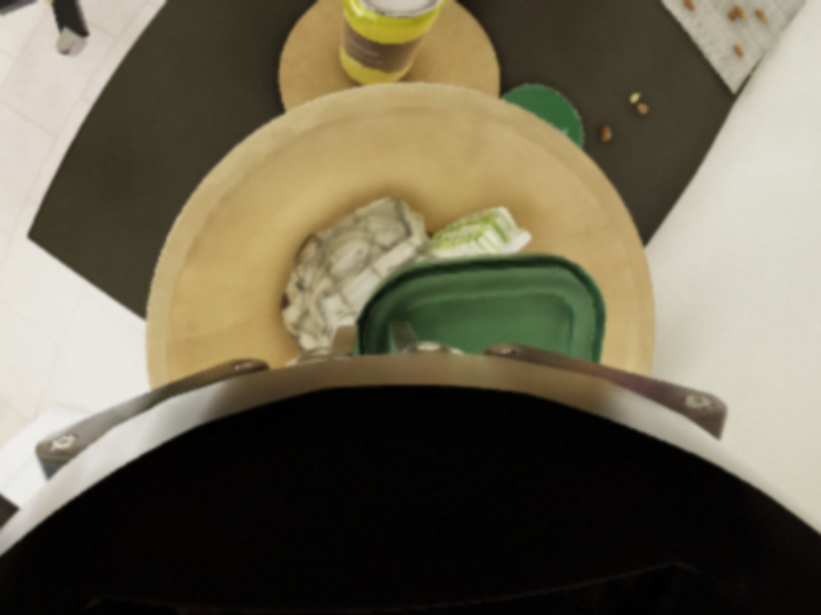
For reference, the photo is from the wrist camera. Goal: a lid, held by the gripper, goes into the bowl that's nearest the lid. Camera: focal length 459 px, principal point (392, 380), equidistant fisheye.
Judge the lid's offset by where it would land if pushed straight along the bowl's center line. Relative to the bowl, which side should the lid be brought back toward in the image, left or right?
Left

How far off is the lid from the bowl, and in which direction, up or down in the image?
23 mm up

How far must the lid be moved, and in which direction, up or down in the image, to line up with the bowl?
23 mm down

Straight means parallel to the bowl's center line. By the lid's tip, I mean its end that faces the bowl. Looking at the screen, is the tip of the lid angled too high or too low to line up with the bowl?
Too high

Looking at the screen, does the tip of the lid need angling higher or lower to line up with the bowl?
Lower
